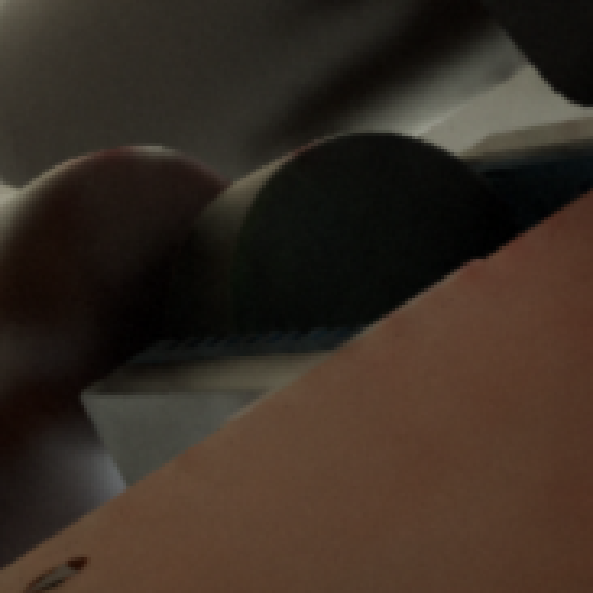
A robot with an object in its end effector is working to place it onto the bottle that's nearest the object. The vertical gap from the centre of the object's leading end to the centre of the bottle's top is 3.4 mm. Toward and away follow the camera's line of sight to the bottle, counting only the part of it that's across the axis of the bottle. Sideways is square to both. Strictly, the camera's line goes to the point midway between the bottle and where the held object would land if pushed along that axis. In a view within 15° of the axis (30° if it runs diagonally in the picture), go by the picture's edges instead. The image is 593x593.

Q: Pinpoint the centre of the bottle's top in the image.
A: [167, 269]

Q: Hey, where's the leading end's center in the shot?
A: [319, 333]

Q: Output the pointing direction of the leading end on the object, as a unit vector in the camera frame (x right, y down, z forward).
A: [-0.39, 0.24, 0.89]

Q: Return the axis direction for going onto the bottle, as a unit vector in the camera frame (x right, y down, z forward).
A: [-0.38, 0.29, 0.88]

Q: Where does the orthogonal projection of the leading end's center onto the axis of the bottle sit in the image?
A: [183, 259]

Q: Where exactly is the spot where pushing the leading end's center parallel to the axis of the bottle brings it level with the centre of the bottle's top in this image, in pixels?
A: [302, 342]

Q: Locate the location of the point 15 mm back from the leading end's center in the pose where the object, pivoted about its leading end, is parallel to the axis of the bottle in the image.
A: [395, 291]

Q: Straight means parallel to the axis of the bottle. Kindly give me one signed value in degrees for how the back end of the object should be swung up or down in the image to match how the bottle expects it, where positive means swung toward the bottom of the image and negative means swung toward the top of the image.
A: -3.4°

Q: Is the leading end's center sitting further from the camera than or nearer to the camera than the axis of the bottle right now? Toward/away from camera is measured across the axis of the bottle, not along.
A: further

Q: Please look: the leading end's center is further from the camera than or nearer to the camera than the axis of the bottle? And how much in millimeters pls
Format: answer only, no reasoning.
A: further, 8.3 mm
